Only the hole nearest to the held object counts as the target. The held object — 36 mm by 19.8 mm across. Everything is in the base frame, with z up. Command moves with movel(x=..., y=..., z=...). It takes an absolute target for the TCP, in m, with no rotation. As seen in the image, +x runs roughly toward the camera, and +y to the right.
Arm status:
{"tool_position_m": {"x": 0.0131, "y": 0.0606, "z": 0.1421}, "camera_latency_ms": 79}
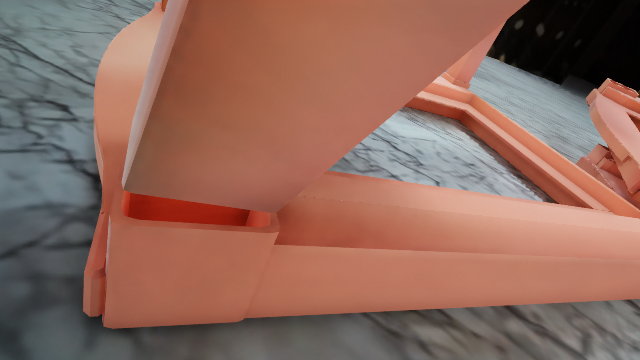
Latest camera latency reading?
79 ms

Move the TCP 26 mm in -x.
movel(x=-0.0129, y=0.0606, z=0.1421)

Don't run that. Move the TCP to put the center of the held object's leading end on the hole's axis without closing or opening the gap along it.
movel(x=0.0098, y=0.0601, z=0.1421)
